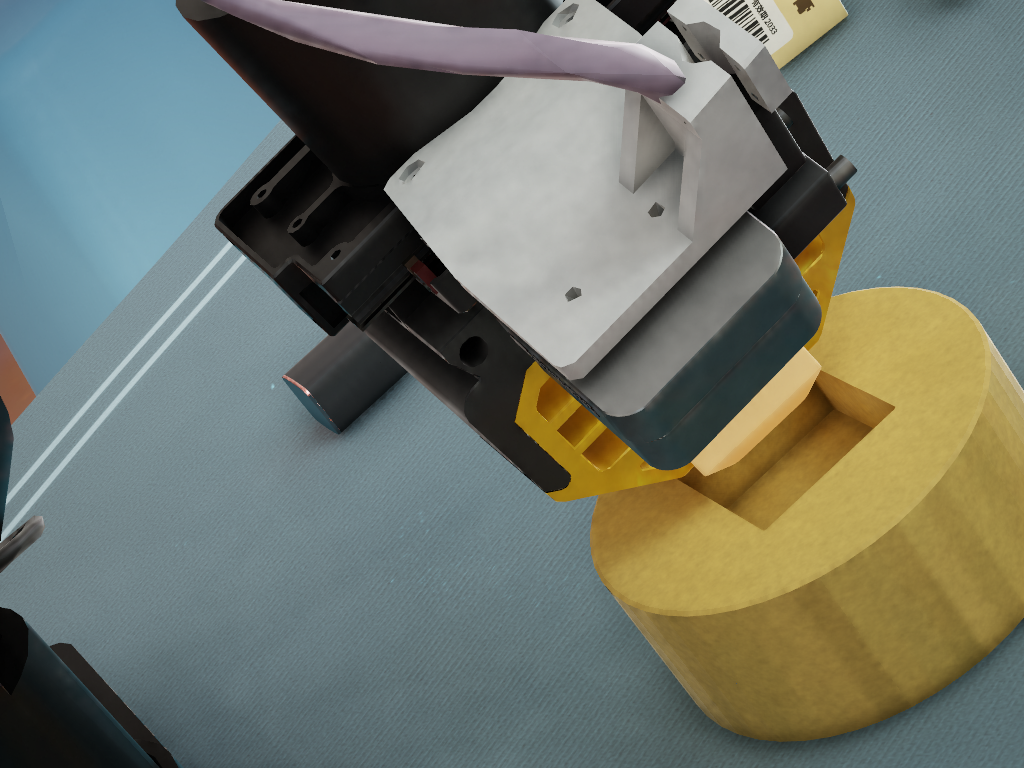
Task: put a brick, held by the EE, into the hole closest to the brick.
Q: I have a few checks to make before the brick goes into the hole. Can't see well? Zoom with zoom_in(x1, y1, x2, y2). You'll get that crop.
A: zoom_in(510, 230, 1000, 720)
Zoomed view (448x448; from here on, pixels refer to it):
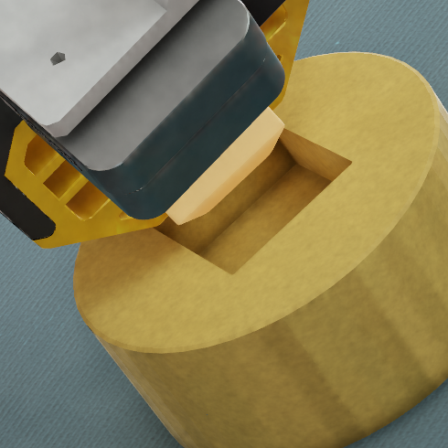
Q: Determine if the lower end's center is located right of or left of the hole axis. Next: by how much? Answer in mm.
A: 1.4 mm left
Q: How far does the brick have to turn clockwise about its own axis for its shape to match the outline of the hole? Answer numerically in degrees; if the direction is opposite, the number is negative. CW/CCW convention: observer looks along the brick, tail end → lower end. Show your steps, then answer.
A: Across its lower end, its midline runs from [175, 204] to [263, 120]
Matched to the hole, that would run from [180, 207] to [259, 117]
So it's rolled about 11° clockwise
=> -11
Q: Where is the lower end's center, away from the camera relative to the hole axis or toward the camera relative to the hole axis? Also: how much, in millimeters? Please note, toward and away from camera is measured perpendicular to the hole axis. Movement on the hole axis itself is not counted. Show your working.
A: Lower end at [219, 162], hole at [250, 195]
Gap along the axis ≈ 5.5 mm
Pushed straight in, it lands at [231, 179]
Its miss has a component of 23.4 px away from the camera
Scale that way ≈ 2.34 px/mm
Offset = 23.4 / 2.34 = 10.0 mm
=> 10.0 mm away
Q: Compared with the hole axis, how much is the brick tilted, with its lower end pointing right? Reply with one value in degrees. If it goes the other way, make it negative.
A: 7
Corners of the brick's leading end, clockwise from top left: [155, 181], [242, 99], [286, 142], [196, 227]
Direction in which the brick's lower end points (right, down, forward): [0.63, 0.63, 0.45]
